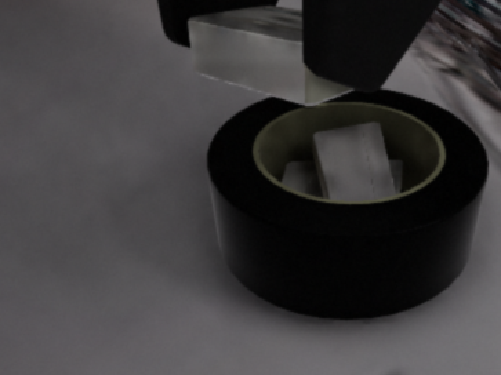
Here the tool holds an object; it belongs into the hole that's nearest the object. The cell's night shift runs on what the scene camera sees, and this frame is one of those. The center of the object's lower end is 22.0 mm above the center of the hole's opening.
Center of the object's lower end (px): (286, 75)
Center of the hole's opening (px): (350, 145)
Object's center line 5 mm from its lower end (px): (285, 43)
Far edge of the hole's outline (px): (346, 103)
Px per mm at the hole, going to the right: 4.8
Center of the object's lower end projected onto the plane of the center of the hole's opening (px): (292, 186)
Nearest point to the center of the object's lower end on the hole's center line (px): (353, 43)

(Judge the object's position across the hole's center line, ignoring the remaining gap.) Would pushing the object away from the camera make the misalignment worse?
No

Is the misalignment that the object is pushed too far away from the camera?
No

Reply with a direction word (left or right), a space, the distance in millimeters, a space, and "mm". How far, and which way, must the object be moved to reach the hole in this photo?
right 11 mm

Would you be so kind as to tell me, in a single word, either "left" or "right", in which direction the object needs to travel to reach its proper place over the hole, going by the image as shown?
right

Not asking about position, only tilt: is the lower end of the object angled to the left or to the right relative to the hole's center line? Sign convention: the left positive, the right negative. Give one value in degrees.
-0.2

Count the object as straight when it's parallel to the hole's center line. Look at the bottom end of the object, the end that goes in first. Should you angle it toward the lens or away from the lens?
away

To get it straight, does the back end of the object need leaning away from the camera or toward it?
Toward the camera
